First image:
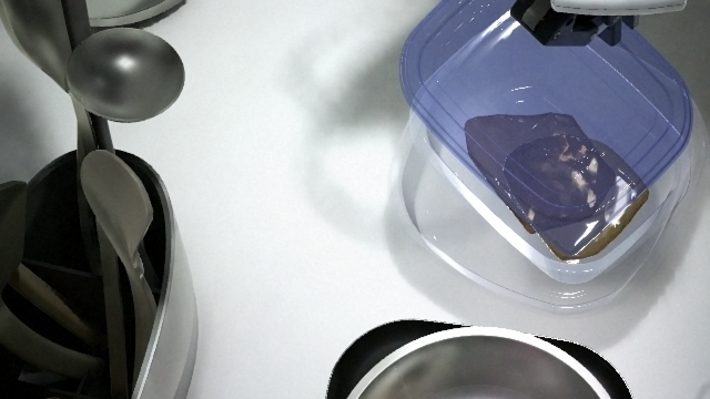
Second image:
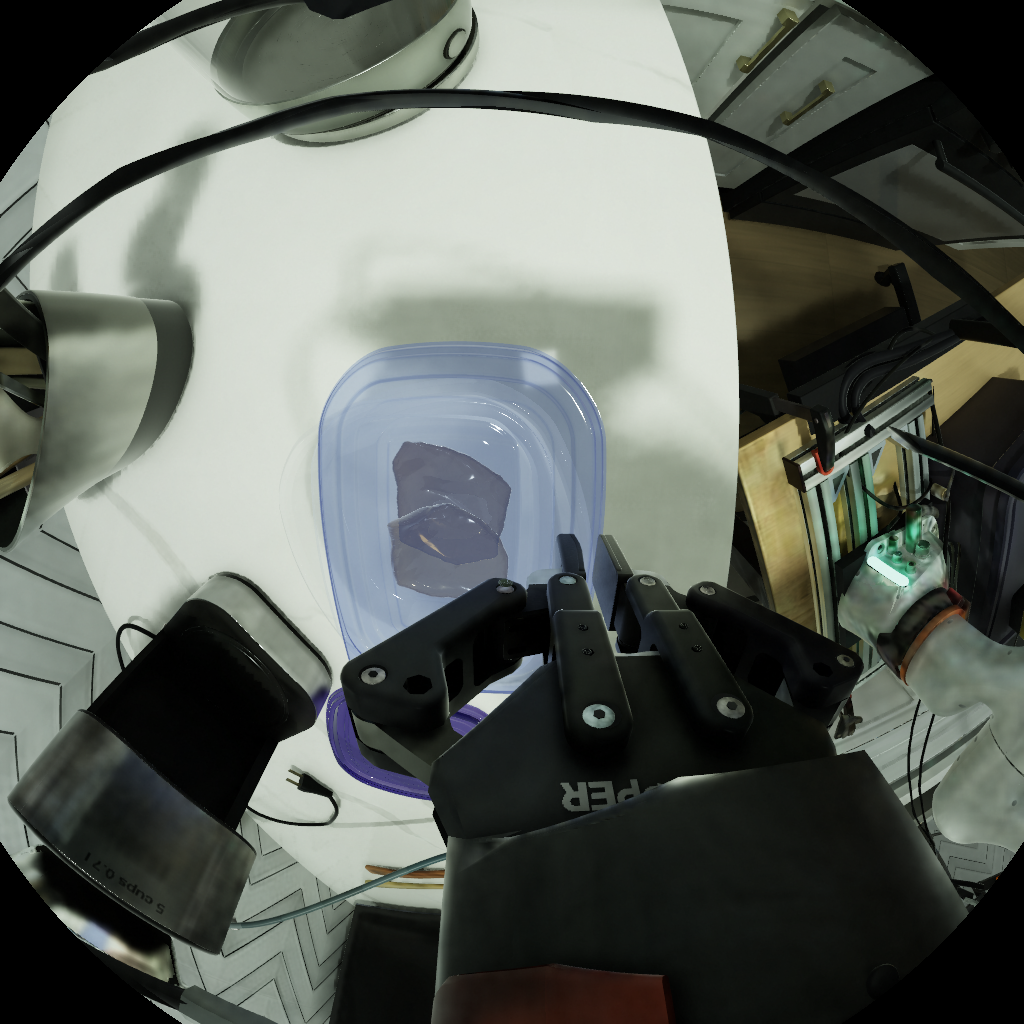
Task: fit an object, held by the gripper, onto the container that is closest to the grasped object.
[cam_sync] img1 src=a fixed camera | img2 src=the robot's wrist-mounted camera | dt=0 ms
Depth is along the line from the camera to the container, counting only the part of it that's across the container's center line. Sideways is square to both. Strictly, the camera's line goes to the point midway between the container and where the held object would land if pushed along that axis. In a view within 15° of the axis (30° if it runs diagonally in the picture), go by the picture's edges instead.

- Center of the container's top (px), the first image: (549, 141)
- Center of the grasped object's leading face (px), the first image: (544, 91)
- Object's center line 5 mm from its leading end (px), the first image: (543, 87)
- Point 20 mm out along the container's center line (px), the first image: (549, 128)
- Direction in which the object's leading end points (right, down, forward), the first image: [0.15, 0.32, 0.94]
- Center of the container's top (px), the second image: (427, 565)
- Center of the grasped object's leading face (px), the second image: (452, 544)
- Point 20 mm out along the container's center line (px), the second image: (419, 587)
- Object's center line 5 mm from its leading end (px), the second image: (450, 549)
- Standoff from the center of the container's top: 15.6 mm
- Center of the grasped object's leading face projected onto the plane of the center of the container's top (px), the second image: (457, 529)
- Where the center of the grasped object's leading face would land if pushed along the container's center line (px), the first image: (544, 102)
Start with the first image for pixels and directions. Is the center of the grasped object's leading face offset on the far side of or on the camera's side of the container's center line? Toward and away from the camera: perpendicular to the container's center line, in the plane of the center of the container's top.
Far side
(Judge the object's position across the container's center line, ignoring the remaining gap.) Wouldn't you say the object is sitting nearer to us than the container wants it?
No
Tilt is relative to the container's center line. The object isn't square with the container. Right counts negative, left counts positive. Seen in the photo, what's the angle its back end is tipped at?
4°
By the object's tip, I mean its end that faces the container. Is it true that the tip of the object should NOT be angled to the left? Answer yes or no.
no
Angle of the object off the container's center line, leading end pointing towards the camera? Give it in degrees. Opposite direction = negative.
-2
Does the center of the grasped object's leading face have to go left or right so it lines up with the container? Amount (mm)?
3.1 mm right
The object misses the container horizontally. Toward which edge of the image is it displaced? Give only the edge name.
left
